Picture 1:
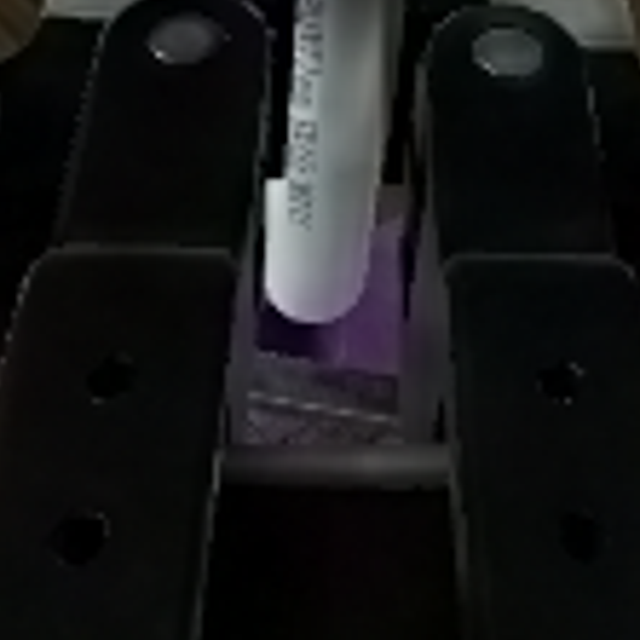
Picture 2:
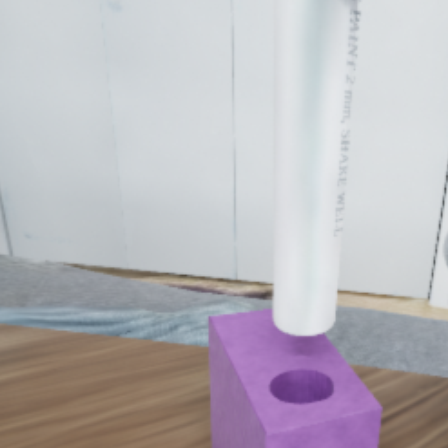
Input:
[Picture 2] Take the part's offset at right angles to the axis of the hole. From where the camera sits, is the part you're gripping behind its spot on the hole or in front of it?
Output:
Behind
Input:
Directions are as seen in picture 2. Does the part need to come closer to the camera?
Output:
Yes.
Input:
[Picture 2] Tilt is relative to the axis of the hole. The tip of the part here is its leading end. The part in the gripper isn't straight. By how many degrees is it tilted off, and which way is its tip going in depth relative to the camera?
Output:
3°, tip away from the camera
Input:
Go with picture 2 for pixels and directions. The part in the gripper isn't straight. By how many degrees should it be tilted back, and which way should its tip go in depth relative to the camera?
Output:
3°, tip toward the camera
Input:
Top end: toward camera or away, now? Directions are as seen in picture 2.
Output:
toward
